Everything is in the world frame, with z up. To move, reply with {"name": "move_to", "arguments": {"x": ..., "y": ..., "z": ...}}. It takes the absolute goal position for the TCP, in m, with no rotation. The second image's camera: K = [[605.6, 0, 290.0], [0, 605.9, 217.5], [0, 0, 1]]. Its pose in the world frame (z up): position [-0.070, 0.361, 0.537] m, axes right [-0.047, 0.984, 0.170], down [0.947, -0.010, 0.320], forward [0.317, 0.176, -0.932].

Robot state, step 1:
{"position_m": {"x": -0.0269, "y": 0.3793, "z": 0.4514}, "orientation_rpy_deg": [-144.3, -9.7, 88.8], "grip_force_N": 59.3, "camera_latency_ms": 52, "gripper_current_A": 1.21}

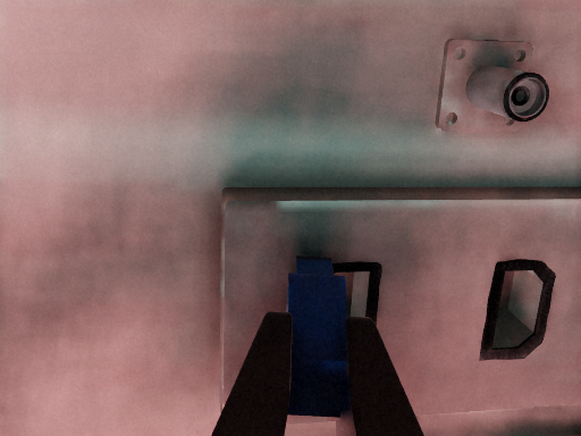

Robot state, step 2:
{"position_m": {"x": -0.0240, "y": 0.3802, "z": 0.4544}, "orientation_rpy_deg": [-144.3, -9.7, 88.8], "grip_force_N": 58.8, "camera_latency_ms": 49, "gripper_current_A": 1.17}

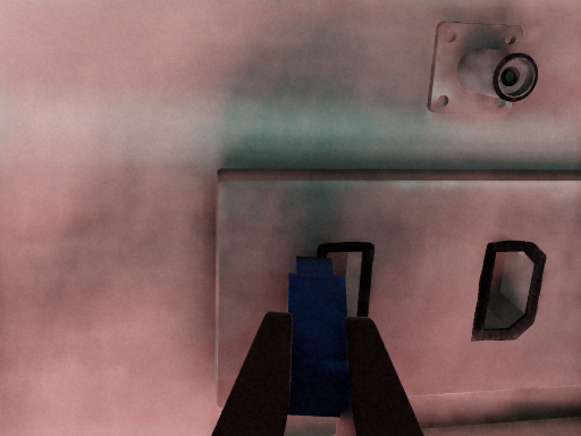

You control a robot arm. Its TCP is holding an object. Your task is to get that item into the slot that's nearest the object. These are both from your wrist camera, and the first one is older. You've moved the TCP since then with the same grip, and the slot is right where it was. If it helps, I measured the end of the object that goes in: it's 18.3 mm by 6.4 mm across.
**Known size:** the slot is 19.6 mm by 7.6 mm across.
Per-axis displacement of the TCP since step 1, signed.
{"x": 0.0029, "y": 0.0009, "z": 0.0030}
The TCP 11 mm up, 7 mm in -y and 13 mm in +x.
{"name": "move_to", "arguments": {"x": -0.0110, "y": 0.3732, "z": 0.4654}}
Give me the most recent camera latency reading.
49 ms
